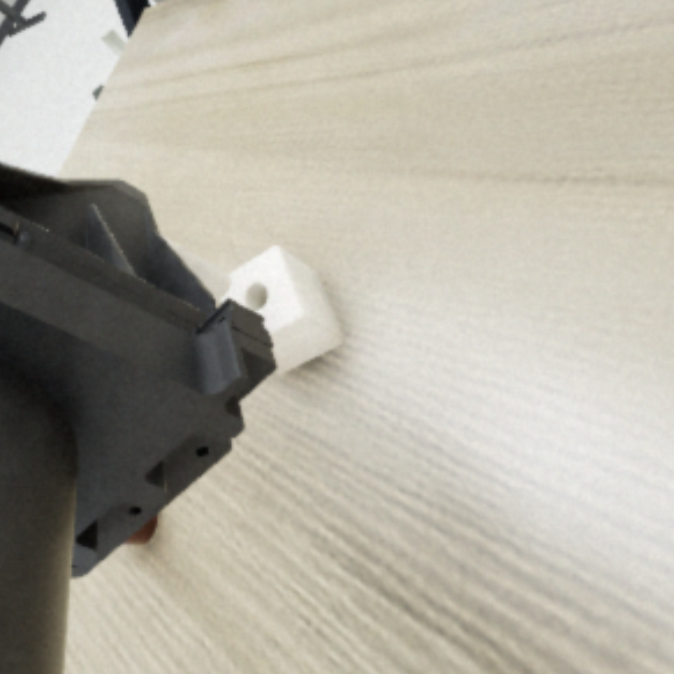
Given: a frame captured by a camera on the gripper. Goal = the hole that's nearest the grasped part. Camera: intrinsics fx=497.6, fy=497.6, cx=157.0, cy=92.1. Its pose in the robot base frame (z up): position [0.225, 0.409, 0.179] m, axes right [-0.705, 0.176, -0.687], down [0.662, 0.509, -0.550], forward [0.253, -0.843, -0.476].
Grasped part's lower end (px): (223, 286)
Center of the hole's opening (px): (255, 295)
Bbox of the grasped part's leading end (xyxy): [214, 274, 231, 298]
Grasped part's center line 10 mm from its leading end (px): (200, 273)
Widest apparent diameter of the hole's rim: 30 px
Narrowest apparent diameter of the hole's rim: 23 px
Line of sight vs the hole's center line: 40°
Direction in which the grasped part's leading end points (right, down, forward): [0.80, 0.54, 0.26]
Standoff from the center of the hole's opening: 1.35 cm
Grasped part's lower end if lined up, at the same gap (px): (232, 282)
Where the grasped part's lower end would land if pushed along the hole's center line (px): (246, 299)
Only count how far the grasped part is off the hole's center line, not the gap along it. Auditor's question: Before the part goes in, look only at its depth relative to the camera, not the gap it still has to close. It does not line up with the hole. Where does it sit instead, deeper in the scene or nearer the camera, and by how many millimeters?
Deeper in the scene, 3.0 mm
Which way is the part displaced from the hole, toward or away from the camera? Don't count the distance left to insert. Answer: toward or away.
away
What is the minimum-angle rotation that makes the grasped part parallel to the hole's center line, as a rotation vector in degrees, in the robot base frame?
[-12, -8, 0]
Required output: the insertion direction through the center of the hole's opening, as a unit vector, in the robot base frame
[0.00, 0.00, -1.00]
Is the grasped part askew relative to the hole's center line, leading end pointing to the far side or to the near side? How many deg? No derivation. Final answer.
14° to the near side
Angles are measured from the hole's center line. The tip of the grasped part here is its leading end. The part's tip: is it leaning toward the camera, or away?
toward
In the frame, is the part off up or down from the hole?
down
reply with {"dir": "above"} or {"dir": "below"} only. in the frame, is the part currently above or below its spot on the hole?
{"dir": "below"}
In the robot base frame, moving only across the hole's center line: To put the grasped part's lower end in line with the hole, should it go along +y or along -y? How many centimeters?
0.10 cm +y
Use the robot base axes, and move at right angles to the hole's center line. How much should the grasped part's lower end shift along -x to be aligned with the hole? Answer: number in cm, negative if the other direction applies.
0.40
